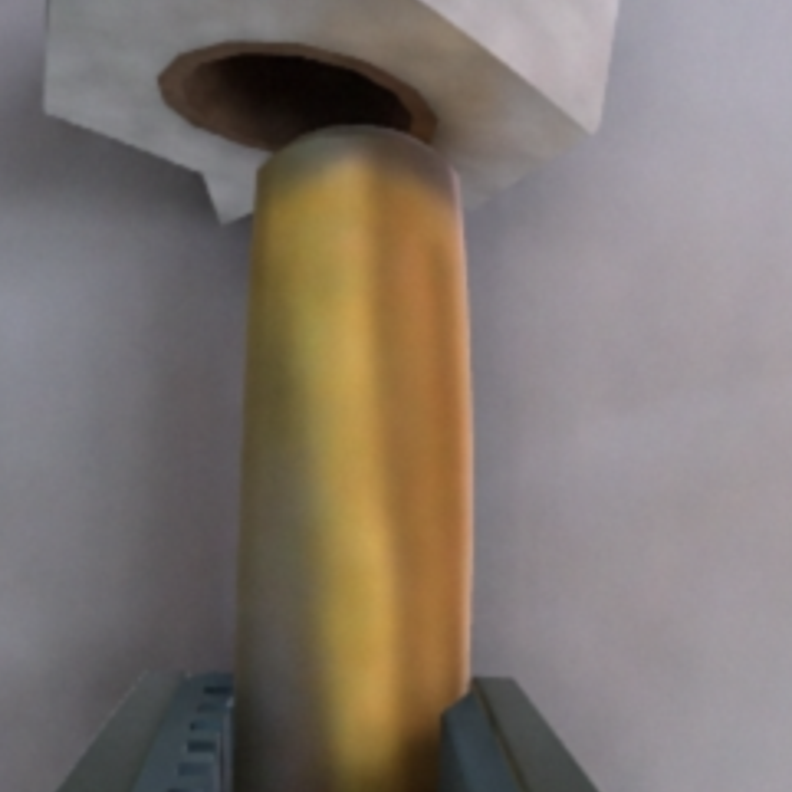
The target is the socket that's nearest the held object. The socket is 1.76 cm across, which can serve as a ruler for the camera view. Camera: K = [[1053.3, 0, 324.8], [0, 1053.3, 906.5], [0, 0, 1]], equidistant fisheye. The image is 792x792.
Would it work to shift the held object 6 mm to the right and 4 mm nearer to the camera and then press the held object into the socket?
Not yet. That move goes the wrong way. Tilt the held object's tail end 7.3° to the left, pivoting on its leading end. Shift the held object 6 mm to the left and 4 mm nearer to the camera. Then push it straight in.
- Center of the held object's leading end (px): x=362, y=151
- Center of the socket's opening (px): x=296, y=106
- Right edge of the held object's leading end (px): x=447, y=160
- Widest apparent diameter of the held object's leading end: 170 px
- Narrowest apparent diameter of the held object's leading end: 68 px
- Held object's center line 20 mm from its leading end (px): x=349, y=380
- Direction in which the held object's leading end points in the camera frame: [0.05, -0.96, -0.28]
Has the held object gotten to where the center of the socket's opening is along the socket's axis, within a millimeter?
Yes
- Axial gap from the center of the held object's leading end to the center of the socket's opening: 1 mm
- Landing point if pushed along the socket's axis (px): x=364, y=141
